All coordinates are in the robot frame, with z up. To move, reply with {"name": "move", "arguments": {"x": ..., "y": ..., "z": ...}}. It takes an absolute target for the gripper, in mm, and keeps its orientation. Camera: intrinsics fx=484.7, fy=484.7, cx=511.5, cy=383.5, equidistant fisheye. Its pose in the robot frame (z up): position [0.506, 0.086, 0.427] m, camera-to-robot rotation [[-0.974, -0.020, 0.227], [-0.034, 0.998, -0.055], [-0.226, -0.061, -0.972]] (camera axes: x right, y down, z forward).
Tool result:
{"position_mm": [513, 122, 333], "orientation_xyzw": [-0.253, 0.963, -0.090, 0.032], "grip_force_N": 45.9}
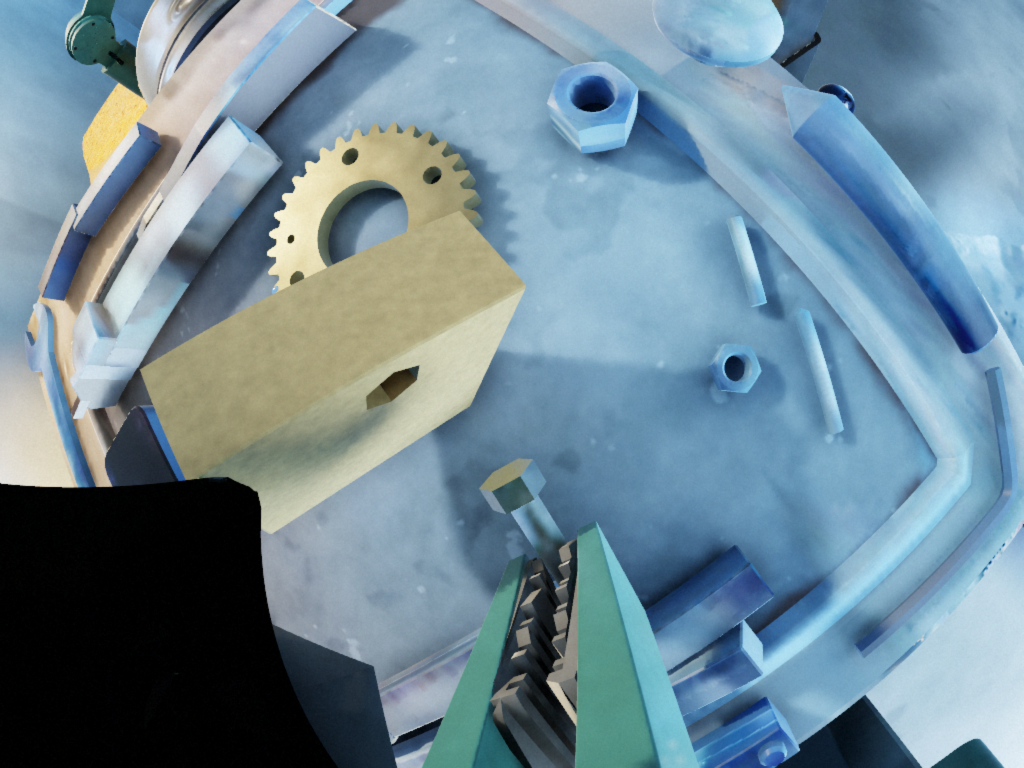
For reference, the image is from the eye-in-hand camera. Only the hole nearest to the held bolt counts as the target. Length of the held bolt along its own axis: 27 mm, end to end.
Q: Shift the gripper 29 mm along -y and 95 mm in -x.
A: {"name": "move", "arguments": {"x": 418, "y": 93, "z": 333}}
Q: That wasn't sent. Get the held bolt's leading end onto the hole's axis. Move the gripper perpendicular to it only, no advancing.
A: {"name": "move", "arguments": {"x": 518, "y": 127, "z": 335}}
